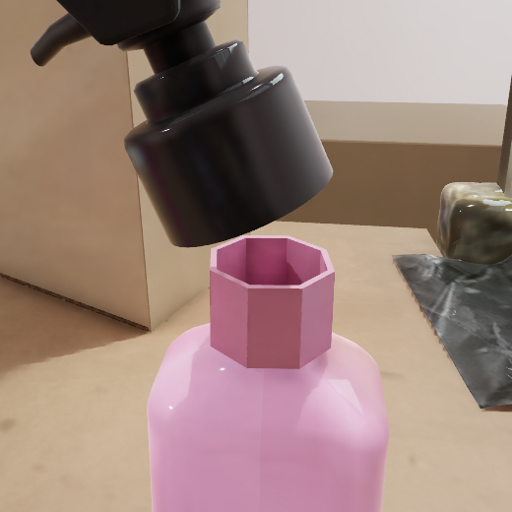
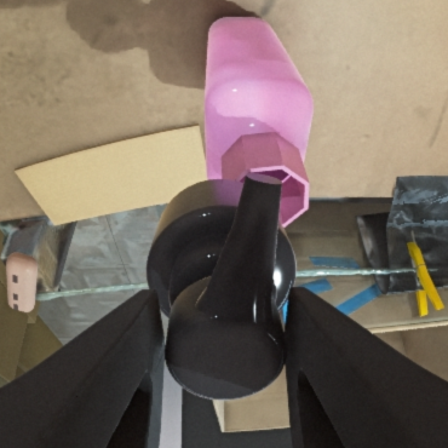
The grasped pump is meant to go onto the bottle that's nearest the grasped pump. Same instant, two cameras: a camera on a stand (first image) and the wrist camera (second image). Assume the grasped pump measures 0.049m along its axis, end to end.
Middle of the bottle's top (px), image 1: (270, 259)
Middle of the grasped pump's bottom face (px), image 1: (248, 201)
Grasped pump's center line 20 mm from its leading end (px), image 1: (207, 110)
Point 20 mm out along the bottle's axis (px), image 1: (271, 177)
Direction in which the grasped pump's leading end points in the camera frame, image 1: [0.41, 0.90, 0.15]
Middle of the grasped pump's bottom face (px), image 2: (219, 239)
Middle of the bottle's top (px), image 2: (266, 200)
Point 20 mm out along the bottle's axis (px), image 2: (274, 247)
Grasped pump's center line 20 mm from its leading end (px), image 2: (221, 275)
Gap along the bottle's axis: 19.8 mm
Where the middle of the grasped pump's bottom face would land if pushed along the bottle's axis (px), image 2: (218, 192)
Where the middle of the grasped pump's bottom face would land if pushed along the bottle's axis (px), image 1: (247, 291)
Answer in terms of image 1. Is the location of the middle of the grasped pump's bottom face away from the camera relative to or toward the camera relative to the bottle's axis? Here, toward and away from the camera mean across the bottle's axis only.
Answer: Toward
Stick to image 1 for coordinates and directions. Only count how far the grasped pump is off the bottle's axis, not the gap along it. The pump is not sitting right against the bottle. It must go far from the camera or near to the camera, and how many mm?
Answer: Far from the camera, by 15.5 mm.
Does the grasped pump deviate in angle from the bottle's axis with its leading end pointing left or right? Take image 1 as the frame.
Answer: Right
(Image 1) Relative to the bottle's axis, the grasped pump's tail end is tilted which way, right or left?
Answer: Left
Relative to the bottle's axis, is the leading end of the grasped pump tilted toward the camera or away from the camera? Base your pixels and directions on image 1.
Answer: Toward
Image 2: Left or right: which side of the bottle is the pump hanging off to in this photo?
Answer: left
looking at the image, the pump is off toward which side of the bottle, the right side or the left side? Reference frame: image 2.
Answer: the left side
